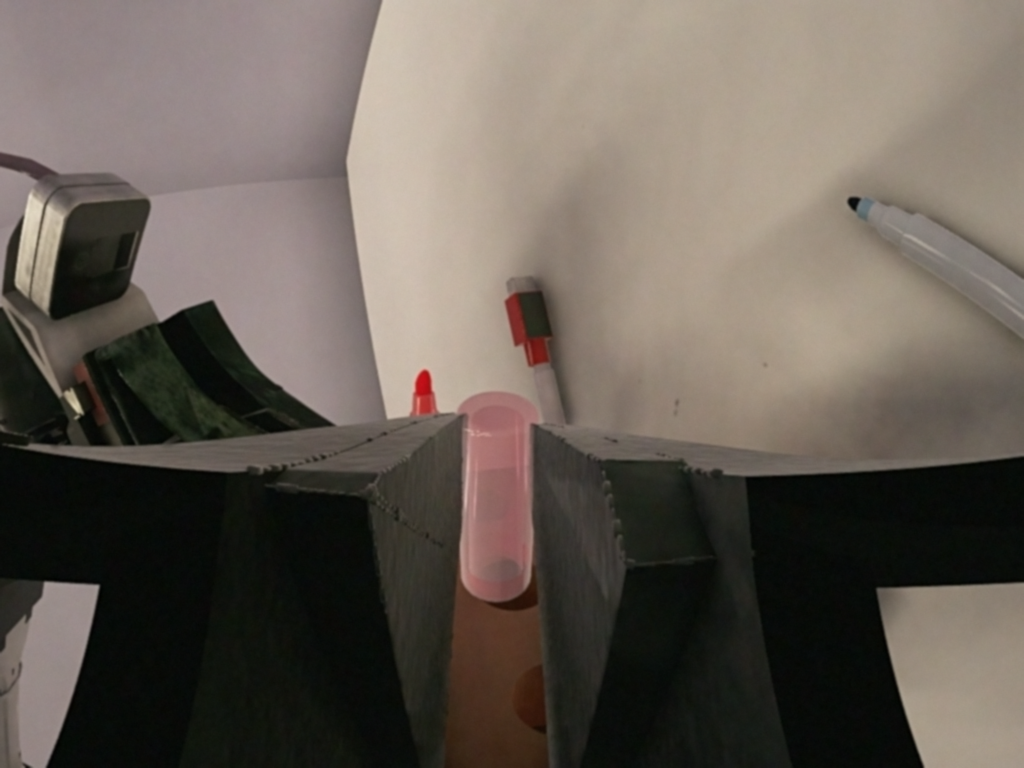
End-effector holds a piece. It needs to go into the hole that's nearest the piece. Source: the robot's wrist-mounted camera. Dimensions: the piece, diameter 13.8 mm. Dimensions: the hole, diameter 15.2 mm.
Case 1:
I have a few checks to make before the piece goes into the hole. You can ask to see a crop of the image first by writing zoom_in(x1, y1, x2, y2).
zoom_in(340, 240, 740, 640)
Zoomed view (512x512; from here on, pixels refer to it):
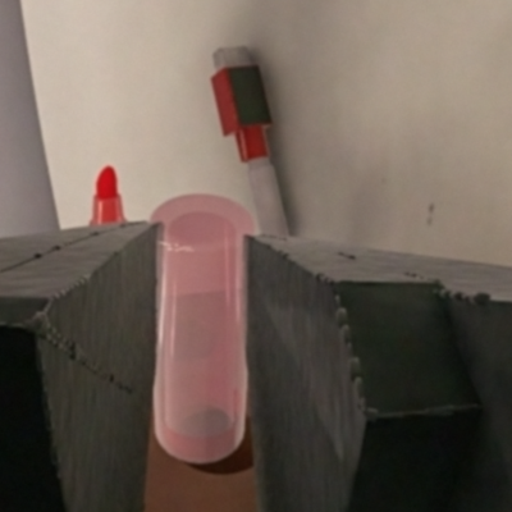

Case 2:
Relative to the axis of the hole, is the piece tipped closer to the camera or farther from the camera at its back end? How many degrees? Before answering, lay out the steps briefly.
If it were straight, the piece would be seen about 47° from end-on
It's seen about 39° from end-on
Its back end leans 47 - 39 = 8° closer to the camera, so its leading end points farther from the camera
=> closer, 8°
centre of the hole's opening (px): [220, 440]
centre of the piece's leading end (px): [199, 428]
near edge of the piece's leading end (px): [198, 463]
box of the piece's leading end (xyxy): [155, 396, 243, 463]
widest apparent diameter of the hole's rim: 96 px
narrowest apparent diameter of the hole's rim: 65 px
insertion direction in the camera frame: [-0.03, 0.93, 0.36]
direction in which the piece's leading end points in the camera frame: [-0.03, 0.88, 0.48]
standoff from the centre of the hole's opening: 2.6 mm
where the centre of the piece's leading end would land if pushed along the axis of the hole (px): [199, 440]
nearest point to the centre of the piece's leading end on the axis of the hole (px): [221, 428]
